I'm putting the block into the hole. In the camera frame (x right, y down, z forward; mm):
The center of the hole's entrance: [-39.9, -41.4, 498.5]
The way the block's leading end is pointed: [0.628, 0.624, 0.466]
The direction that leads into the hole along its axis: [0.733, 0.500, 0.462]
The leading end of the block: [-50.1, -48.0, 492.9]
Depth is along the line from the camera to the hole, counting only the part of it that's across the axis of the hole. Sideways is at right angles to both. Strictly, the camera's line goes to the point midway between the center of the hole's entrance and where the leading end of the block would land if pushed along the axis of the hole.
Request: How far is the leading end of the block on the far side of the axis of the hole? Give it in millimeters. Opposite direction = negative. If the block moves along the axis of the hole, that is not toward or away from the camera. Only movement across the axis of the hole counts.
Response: 0.6
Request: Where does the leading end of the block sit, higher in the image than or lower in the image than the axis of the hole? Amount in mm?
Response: lower, 0.4 mm
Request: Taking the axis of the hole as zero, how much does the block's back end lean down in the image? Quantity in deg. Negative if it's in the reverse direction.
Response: -9
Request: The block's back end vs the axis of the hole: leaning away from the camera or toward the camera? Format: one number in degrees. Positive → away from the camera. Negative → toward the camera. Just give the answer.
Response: 0
